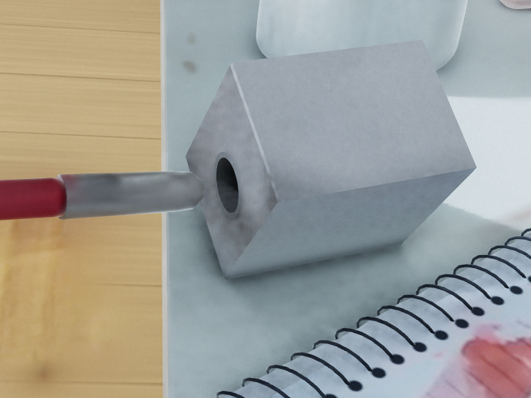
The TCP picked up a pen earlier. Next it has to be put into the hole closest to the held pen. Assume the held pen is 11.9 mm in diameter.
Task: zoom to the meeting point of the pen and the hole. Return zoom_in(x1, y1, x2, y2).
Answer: zoom_in(30, 10, 280, 260)
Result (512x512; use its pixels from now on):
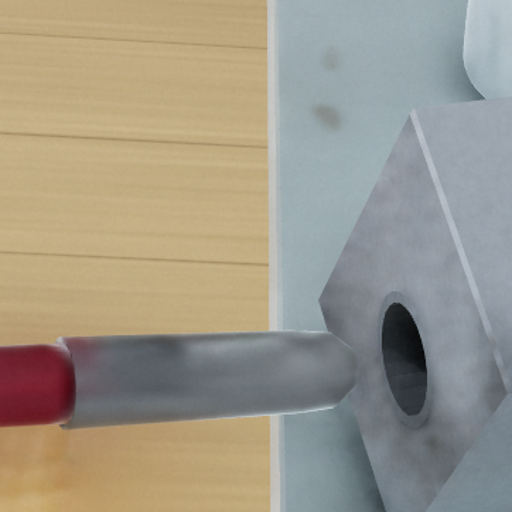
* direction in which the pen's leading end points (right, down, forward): [0.88, -0.05, 0.46]
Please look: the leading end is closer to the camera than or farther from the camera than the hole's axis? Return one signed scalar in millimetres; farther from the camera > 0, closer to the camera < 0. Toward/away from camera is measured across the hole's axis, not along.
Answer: 0.6
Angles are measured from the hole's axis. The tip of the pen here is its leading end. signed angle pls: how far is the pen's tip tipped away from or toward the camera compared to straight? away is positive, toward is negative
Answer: +5°
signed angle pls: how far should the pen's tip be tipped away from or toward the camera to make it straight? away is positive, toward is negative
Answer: -5°
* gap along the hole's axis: 7.2 mm
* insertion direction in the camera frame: [0.91, -0.16, 0.39]
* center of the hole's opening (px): (404, 359)
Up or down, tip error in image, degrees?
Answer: Down 6°
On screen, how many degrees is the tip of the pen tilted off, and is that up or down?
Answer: 6°, down
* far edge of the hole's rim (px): (383, 363)
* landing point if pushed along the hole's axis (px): (402, 360)
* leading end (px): (353, 368)
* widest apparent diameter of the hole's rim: 116 px
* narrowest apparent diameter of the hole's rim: 42 px
